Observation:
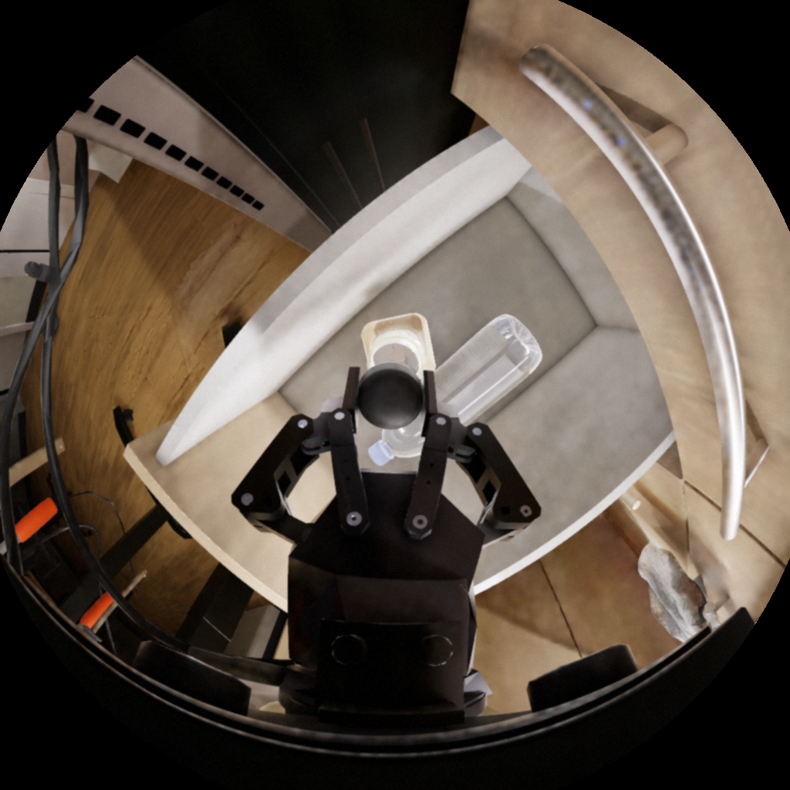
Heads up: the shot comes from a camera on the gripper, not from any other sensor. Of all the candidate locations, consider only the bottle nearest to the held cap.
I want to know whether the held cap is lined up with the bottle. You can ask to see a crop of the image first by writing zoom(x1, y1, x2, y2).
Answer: zoom(330, 310, 500, 480)
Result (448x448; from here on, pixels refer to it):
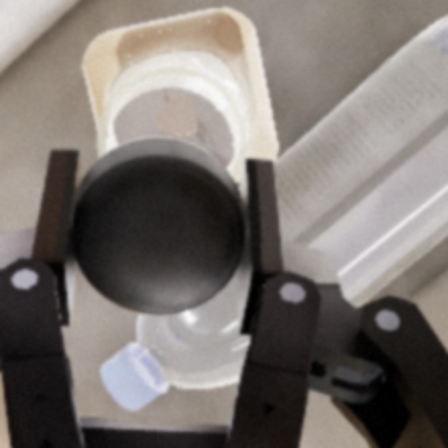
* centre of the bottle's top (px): (170,152)
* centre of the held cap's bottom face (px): (158,215)
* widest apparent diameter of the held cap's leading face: 167 px
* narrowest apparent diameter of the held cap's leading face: 154 px
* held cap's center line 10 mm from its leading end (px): (158,231)
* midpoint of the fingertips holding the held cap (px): (159,179)
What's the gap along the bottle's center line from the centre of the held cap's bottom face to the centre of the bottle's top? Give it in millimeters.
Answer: Can't tell exactly when looking along the axis: roughly 0 to 6 mm. A look from the side would help.
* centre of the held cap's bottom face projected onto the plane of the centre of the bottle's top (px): (159,212)
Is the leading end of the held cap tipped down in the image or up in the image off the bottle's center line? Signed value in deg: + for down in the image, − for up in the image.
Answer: -6
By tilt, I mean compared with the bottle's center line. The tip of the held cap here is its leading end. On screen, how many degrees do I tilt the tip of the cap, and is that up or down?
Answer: 6°, down
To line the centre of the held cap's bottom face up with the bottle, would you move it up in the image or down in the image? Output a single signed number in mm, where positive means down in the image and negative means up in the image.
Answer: -15
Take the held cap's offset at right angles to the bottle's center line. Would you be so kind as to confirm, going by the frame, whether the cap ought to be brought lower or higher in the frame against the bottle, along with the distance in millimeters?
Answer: Higher, 15 mm
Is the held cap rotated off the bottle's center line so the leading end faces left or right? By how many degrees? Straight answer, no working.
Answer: 3 deg left
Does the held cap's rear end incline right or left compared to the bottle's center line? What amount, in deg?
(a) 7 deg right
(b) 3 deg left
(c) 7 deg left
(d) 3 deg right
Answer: d
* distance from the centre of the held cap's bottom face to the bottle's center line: 15 mm
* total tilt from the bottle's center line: 7 deg
